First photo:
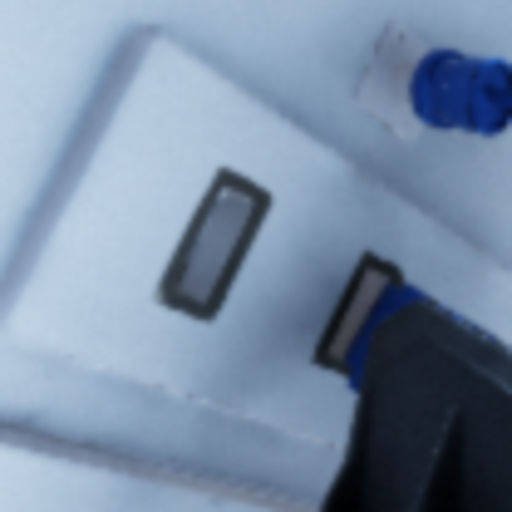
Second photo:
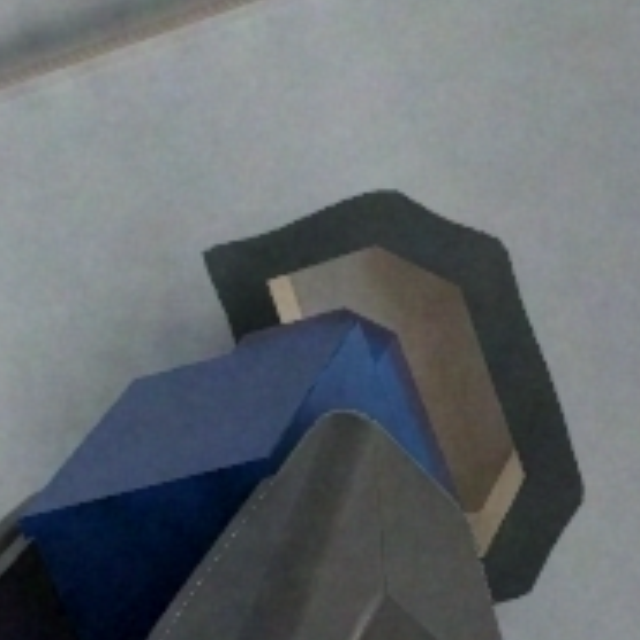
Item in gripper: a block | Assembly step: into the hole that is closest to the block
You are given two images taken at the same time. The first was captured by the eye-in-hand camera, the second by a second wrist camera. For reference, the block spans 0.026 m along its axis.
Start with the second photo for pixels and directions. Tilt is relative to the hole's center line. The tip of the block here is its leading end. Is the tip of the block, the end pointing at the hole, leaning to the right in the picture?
Yes
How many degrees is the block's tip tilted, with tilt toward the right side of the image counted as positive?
11°
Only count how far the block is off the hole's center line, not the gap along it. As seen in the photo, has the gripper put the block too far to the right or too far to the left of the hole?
It has put it too far to the left.
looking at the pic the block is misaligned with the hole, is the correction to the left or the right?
to the right
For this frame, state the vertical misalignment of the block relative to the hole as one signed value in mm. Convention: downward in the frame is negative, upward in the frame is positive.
-1.0 mm
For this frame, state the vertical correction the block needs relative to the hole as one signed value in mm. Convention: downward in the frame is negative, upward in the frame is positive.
+1.0 mm
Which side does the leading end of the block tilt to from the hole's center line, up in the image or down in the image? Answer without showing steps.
up
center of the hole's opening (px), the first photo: (364, 319)
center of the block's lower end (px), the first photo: (380, 328)
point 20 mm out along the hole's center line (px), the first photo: (432, 350)
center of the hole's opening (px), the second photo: (406, 413)
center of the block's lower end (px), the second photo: (367, 458)
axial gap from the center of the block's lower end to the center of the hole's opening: 7.3 mm
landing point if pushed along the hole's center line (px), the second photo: (372, 430)
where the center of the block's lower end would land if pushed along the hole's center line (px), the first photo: (356, 317)
